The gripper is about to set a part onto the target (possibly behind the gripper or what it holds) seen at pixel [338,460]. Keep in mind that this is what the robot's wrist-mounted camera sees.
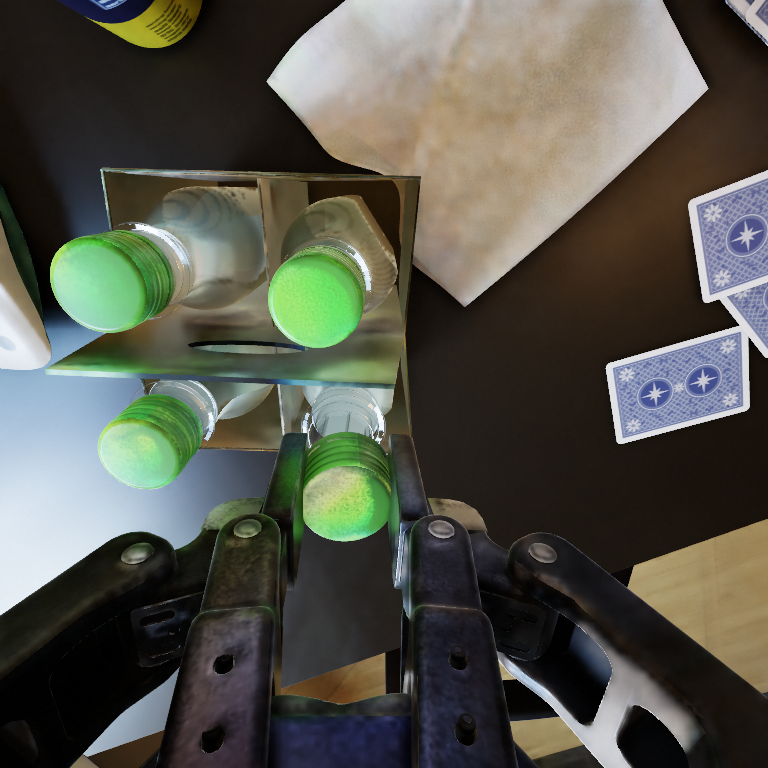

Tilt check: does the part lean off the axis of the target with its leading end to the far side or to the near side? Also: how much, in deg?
near side, 1 degree

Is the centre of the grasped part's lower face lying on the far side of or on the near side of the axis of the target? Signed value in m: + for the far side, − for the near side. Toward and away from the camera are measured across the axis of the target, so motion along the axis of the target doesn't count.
-0.0006

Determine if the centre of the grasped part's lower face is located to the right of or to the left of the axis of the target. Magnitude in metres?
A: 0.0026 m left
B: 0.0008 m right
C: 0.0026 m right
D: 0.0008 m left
C

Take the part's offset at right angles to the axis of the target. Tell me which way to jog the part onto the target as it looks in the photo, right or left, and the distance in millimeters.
Left, 2.6 millimeters
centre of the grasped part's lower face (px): (345, 468)
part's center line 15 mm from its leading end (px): (346, 500)
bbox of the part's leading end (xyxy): [302, 430, 388, 503]
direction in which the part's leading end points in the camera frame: [-0.09, -0.41, 0.91]
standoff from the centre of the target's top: 0.0049 m
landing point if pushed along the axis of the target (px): (347, 459)
